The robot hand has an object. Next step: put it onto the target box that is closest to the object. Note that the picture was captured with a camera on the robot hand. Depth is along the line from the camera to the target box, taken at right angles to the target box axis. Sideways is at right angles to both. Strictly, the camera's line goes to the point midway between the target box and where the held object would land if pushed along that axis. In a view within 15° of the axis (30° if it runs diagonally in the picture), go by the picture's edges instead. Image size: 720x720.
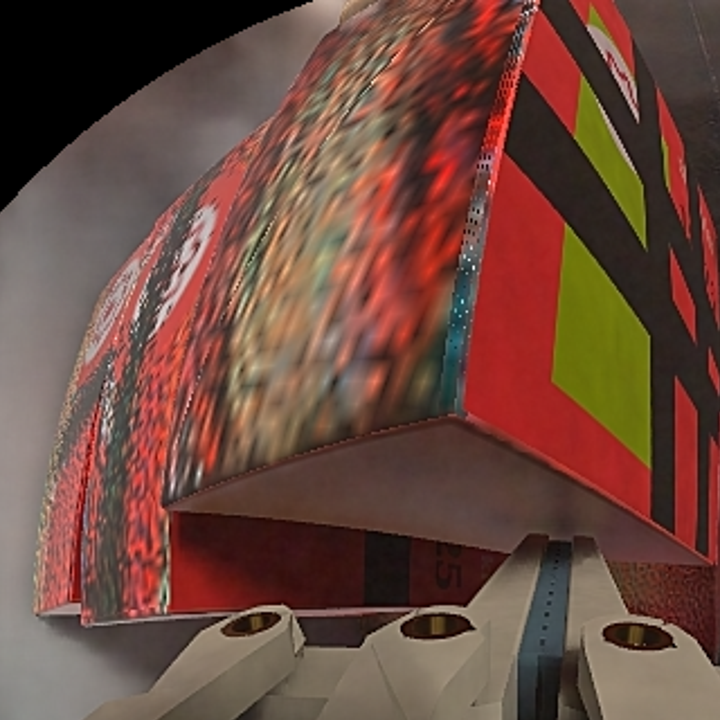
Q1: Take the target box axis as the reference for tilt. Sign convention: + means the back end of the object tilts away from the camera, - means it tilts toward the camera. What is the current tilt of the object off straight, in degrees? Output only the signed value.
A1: -3
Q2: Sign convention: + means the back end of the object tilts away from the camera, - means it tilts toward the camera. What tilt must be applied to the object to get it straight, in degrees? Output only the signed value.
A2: +3
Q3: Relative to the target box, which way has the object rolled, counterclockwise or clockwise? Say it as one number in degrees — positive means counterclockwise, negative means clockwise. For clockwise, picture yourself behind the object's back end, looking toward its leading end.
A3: 1
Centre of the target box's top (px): [406, 382]
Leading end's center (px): [437, 308]
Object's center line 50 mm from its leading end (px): [642, 263]
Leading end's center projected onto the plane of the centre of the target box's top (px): [397, 322]
